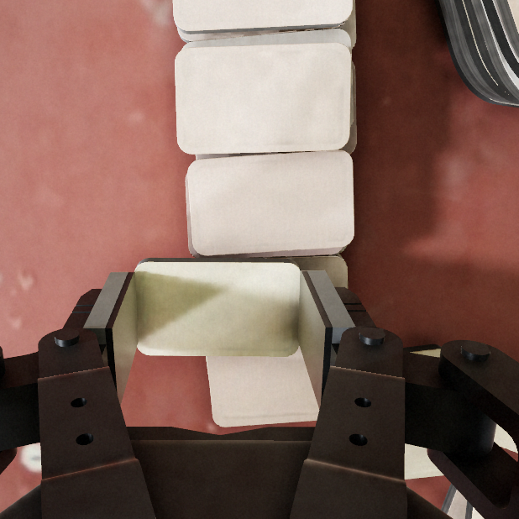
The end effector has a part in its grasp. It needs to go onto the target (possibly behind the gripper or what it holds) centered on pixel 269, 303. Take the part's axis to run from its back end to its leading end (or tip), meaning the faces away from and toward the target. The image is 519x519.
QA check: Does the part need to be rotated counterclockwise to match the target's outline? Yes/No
Yes
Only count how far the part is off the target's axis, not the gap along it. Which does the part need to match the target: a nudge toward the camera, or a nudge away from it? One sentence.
It needs a nudge away from the camera.
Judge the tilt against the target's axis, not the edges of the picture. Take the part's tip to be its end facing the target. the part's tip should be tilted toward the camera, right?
no
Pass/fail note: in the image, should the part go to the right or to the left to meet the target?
To the right
